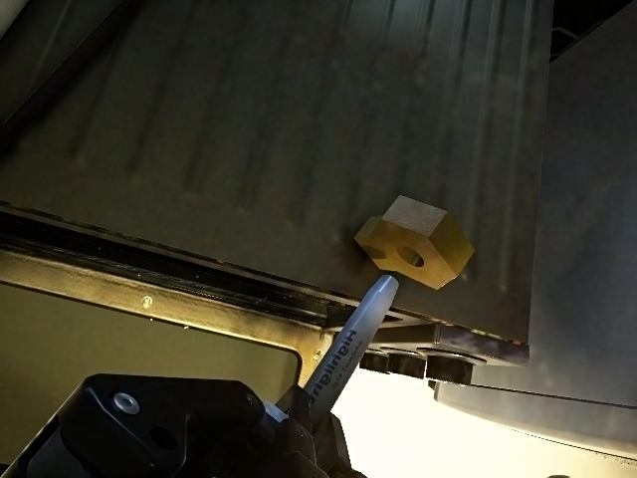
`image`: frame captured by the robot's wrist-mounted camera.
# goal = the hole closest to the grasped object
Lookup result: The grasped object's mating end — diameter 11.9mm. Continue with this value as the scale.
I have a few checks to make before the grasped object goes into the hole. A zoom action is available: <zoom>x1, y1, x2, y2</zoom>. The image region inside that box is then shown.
<zoom>280, 240, 440, 400</zoom>
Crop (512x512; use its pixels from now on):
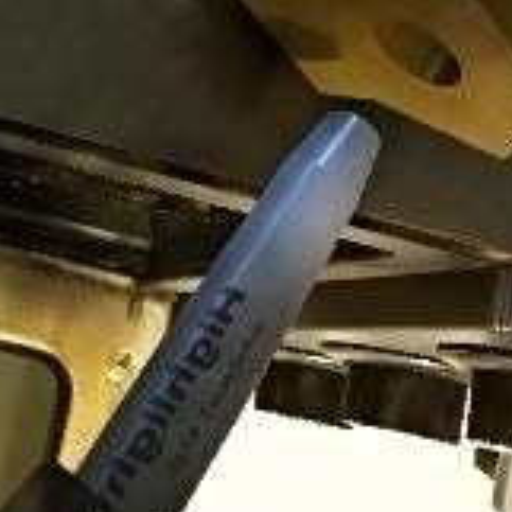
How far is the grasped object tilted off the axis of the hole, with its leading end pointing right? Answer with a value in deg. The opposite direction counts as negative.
-4
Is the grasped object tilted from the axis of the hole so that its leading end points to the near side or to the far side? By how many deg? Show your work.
If it were straight, the grasped object would be seen about 68° from end-on
It's seen about 57° from end-on
Its rear end leans 68 - 57 = 11° to the near side, so its leading end points to the far side
Answer: 11 degrees to the far side
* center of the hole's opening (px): (416, 51)
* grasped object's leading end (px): (353, 131)
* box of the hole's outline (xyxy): [372, 16, 461, 86]
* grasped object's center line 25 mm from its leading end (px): (275, 256)
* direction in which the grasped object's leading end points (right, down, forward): [0.53, -0.66, 0.53]
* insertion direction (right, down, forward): [0.60, -0.72, 0.35]
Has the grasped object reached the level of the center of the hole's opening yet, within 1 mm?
no
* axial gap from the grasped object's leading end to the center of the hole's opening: 17.8 mm
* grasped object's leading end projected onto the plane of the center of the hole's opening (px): (415, 45)
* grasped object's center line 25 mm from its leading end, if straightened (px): (259, 260)
